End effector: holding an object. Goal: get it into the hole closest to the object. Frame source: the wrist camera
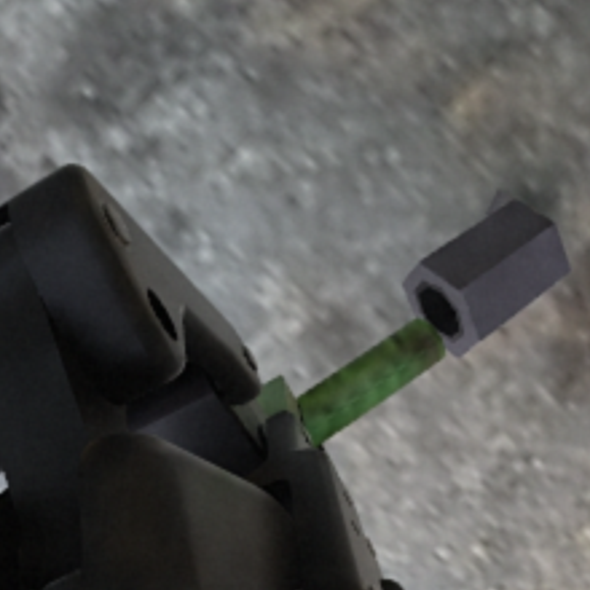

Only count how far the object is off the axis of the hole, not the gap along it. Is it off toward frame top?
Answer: No

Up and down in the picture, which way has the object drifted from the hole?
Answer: Down

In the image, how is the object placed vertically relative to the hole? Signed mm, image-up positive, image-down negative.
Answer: -4.1 mm

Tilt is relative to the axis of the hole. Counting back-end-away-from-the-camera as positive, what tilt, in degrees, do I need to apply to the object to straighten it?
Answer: -4.6 degrees

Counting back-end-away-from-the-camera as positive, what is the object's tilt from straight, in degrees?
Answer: 4.6 degrees

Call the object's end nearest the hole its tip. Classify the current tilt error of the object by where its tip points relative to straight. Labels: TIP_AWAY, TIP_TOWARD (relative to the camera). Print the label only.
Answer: TIP_TOWARD
